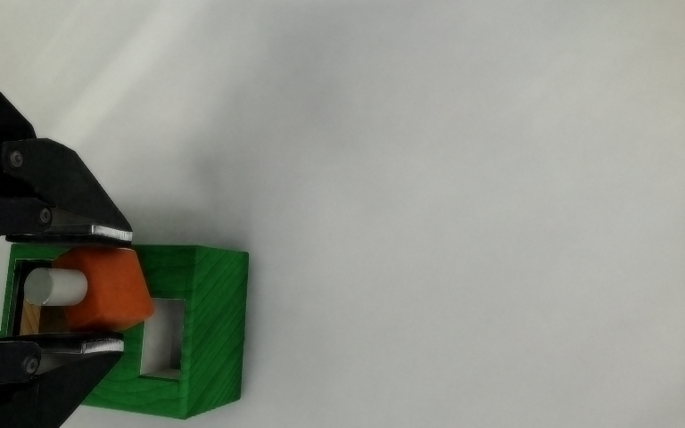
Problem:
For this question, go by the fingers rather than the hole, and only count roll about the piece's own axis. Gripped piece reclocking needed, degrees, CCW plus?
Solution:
-25°
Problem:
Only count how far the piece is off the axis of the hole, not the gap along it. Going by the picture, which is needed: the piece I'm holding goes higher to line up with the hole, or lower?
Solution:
lower
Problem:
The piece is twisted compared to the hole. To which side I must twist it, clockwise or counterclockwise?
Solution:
Clockwise
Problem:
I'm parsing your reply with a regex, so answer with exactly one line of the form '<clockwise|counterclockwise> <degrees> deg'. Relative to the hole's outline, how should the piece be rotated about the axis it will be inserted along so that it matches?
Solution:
clockwise 27 deg
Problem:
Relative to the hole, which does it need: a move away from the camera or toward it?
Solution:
toward
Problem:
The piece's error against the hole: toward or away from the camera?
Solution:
Away
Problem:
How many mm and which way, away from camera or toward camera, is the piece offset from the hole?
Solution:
4.2 mm away from the camera.
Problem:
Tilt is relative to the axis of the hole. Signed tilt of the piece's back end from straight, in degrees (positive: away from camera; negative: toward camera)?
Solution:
-3°
